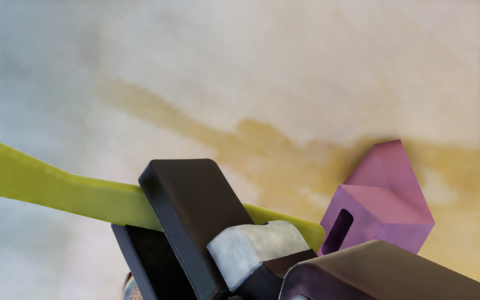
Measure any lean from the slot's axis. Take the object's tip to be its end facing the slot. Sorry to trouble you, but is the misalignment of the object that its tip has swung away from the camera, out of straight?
No
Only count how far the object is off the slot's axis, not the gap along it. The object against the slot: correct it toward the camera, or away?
away
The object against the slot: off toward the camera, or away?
toward the camera
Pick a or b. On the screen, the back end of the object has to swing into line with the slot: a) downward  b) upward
a
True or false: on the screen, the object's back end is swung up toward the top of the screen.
True
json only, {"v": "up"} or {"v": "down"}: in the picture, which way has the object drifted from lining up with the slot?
{"v": "down"}
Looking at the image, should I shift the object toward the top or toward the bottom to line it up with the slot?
Shift it toward the top of the image.
